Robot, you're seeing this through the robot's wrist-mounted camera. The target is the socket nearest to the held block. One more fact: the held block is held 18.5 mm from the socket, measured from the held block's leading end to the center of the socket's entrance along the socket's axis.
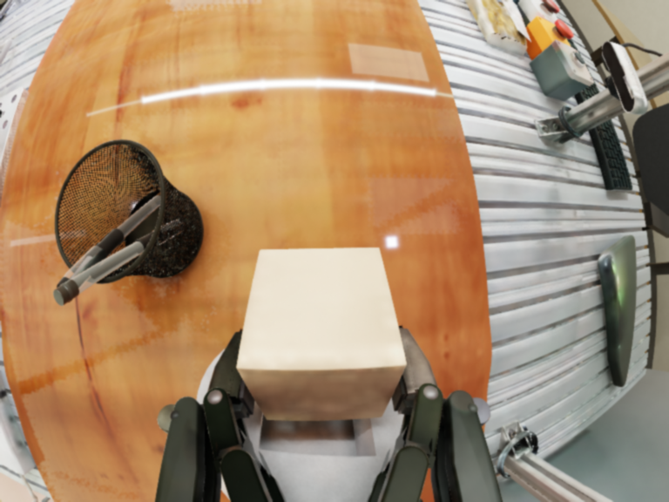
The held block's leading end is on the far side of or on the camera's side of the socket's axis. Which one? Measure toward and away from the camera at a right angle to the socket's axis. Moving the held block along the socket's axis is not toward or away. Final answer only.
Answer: Far side

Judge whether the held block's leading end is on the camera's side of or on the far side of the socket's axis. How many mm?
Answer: 12.3 mm to the far side

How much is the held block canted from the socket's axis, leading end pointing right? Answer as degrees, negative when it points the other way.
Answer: 8

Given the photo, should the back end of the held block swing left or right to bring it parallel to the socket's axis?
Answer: Right

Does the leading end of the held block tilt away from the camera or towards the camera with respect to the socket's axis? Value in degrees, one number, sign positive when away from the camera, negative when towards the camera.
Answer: 16

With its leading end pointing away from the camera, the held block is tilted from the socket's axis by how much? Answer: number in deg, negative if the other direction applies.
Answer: 16

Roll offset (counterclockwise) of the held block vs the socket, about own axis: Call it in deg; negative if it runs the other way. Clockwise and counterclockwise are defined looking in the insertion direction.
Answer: 1
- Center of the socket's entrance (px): [317, 403]
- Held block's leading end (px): [322, 366]
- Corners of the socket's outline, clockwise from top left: [270, 355], [361, 366], [376, 456], [257, 449]
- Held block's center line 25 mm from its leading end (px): [321, 343]
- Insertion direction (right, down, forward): [-0.22, 0.87, 0.43]
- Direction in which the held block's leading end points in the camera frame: [-0.01, 0.77, 0.64]
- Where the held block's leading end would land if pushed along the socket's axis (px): [316, 386]
